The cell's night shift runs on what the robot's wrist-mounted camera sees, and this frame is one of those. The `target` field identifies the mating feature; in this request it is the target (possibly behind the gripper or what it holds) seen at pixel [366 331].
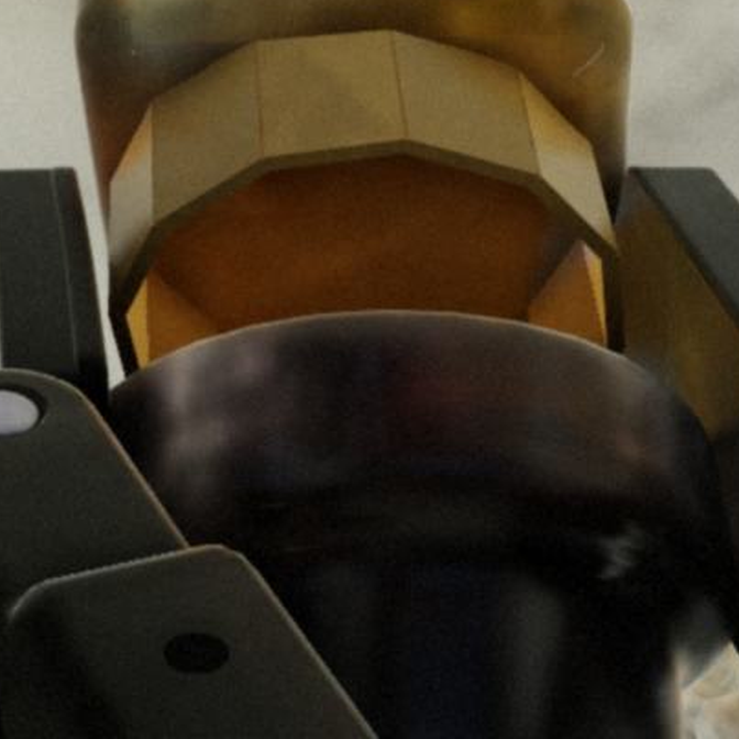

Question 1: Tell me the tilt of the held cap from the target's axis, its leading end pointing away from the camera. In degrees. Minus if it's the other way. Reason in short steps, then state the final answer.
Leading end at [378, 456]
20 mm back along its center line: [399, 720]
If it were straight, that would be at [405, 692]
The difference has a component of 31.9 px further from the camera
At about 8.76 px/mm, that's 31.9 / 8.76 = 3.6 mm
Its back end leans asin(3.6 / 20) = 10° that way, so its leading end points nearer to the camera
=> -10
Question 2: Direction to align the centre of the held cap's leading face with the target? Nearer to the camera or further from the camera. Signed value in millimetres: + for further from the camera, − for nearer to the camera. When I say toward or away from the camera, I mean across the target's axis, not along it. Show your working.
Leading end at [378, 456], target at [366, 331]
Gap along the axis ≈ 9.3 mm
Pushed straight on, it lands at [367, 361]
Its miss has a component of 30.3 px further from the camera
Scale that way ≈ 9.0 px/mm
Offset = 30.3 / 9.0 = 3.4 mm
=> -3.4
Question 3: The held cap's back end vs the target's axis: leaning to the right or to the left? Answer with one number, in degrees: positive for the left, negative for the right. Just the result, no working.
2
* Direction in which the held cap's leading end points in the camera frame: [0.06, -0.76, 0.65]
